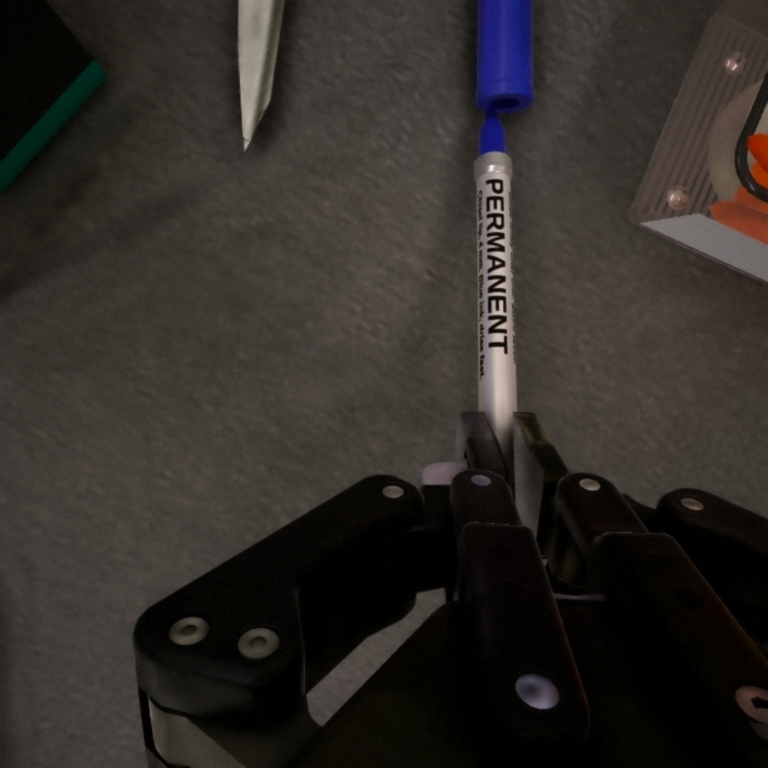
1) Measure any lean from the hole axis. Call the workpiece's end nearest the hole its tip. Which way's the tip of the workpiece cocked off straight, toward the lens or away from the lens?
Away
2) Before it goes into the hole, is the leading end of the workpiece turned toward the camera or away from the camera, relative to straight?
away
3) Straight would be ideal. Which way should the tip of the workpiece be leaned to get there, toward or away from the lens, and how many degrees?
Toward the lens, 24°
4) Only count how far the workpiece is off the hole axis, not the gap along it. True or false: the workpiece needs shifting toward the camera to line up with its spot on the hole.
False
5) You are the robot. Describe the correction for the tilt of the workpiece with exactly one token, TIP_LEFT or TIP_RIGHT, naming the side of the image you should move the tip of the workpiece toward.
TIP_RIGHT
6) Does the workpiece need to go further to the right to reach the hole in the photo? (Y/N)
Y
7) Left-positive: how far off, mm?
4.3 mm
